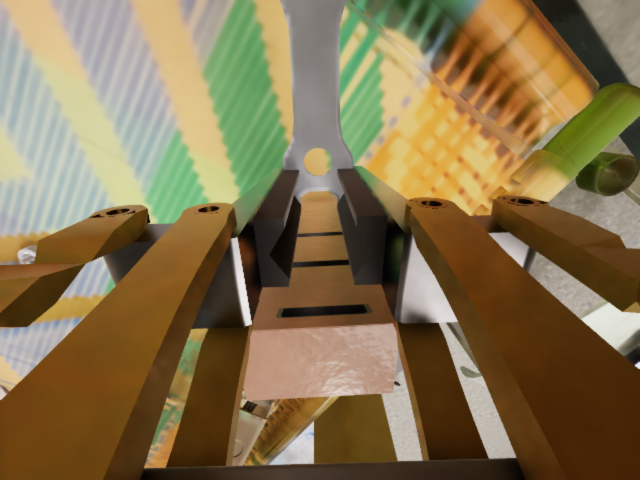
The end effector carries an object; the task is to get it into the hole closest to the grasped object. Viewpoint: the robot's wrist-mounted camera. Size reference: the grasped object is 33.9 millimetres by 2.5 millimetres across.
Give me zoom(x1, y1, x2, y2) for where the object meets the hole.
zoom(190, 0, 580, 390)
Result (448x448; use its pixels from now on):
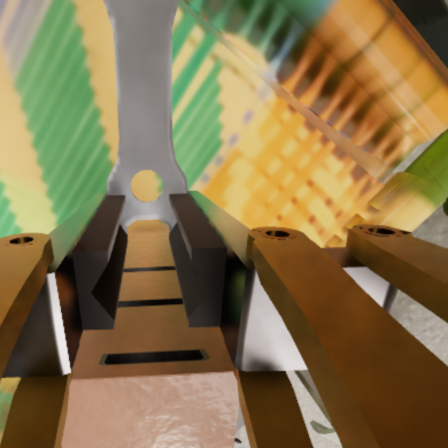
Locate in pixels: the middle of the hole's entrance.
[150, 302]
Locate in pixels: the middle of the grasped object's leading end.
[148, 241]
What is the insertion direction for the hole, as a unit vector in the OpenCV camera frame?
[0.04, 0.90, 0.44]
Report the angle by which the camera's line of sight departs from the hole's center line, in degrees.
59
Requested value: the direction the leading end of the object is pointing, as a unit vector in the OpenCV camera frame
[0.03, 0.86, 0.50]
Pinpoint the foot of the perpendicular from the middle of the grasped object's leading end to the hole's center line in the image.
[147, 241]
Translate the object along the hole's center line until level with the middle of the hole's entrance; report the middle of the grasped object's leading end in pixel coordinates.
[151, 302]
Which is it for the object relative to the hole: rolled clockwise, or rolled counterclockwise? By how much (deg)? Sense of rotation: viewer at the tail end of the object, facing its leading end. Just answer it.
2° clockwise
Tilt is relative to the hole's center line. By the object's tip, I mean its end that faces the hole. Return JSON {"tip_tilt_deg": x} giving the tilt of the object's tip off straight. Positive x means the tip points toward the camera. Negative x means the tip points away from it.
{"tip_tilt_deg": -4}
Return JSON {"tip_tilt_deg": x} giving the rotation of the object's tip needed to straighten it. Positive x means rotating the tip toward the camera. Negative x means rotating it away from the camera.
{"tip_tilt_deg": 4}
